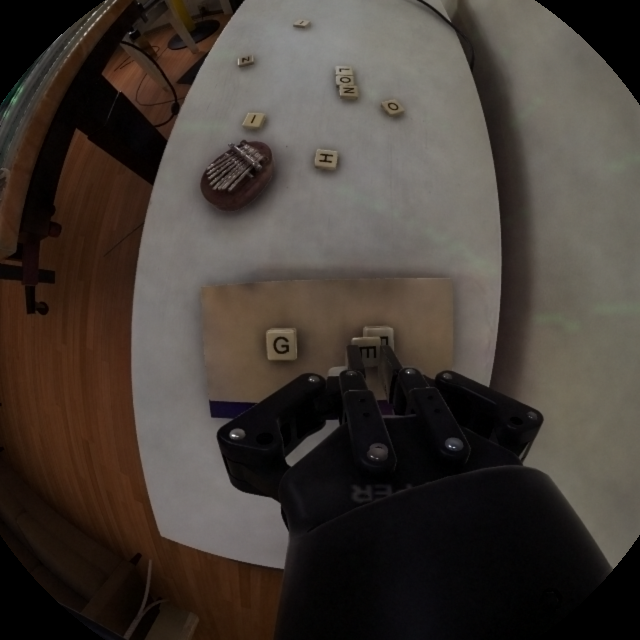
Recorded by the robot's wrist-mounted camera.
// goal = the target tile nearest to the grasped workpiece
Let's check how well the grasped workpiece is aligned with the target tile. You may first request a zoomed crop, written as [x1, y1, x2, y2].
[310, 320, 410, 420]
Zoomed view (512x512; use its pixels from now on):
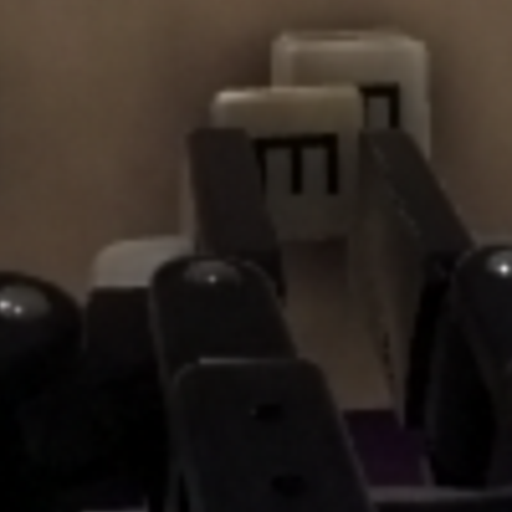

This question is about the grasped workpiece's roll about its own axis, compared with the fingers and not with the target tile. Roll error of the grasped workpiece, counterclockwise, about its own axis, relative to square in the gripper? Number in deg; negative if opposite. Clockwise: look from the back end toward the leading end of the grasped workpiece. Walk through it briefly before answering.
Across its leading end, its midline runs from [213, 164] to [359, 157]
Square in the fingers, that would run from [213, 161] to [359, 160]
So it's rolled about 3° counterclockwise
Answer: 3

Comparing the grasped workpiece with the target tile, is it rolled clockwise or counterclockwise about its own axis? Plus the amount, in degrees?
Counterclockwise, 1°

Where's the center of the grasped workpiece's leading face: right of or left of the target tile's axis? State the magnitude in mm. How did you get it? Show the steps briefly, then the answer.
Leading end at [287, 161], target tile at [359, 115]
Gap along the axis ≈ 2.4 mm
Pushed straight on, it lands at [284, 158]
Its miss has a component of 74.6 px left
Scale that way ≈ 7.4 px/mm
Offset = 74.6 / 7.4 = 10.1 mm
Answer: Left, 10.1 mm

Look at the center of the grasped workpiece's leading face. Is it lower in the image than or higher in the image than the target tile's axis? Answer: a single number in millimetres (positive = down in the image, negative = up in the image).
5.7

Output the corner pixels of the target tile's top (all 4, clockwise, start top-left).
[286, 44], [429, 39], [430, 183], [288, 190]

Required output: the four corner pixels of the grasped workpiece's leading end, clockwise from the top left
[211, 91], [357, 84], [360, 228], [215, 237]

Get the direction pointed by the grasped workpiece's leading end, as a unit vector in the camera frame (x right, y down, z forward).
[0.03, -0.04, 1.00]

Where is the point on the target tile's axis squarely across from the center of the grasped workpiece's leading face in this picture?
[363, 117]

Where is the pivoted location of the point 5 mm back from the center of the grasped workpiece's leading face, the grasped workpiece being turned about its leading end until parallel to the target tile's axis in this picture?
[292, 167]
